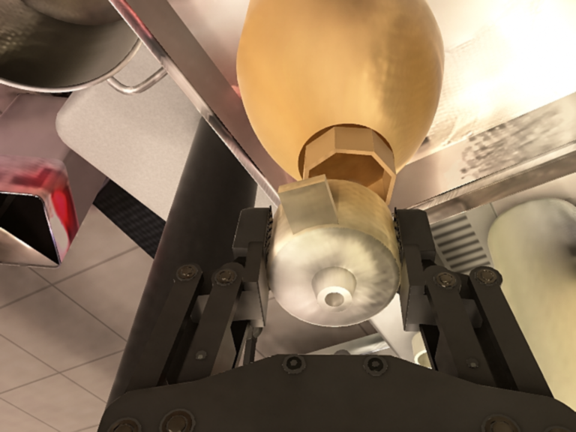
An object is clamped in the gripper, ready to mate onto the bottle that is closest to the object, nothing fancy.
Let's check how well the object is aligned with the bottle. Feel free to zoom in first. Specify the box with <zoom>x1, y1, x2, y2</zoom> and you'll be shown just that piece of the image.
<zoom>180, 100, 490, 410</zoom>
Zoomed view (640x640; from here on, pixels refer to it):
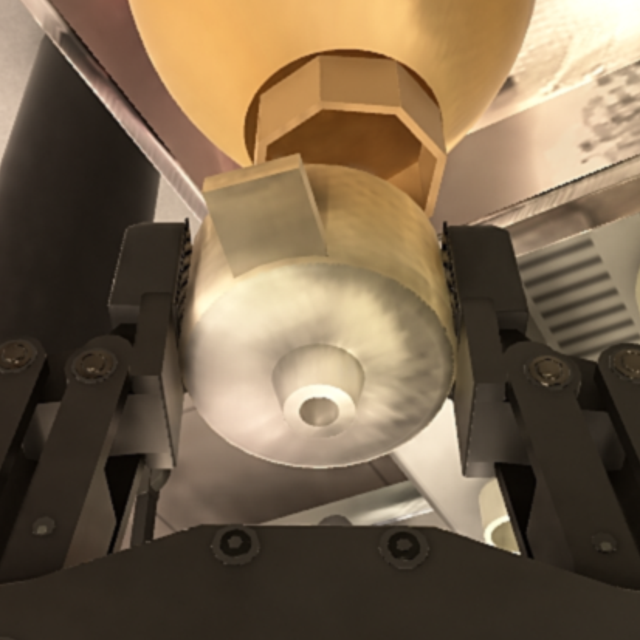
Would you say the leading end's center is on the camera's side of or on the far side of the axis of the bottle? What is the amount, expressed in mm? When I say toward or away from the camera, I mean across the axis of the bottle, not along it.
2 mm to the far side
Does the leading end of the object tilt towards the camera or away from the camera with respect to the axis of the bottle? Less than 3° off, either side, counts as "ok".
Away
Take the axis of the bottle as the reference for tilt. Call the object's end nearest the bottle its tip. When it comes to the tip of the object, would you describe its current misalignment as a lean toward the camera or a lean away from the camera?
Away
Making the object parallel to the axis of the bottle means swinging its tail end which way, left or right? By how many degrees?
1° left
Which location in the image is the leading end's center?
(314,268)
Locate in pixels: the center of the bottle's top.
(347,179)
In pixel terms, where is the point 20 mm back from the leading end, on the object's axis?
(318,357)
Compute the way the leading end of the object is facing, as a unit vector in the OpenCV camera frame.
[0.05, -0.57, 0.82]
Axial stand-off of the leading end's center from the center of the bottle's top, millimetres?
18 mm
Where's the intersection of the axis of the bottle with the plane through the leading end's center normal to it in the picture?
(351,258)
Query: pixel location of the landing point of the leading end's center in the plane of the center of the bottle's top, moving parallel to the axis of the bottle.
(313,190)
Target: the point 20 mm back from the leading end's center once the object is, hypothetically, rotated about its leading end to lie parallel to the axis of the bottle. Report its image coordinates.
(316,371)
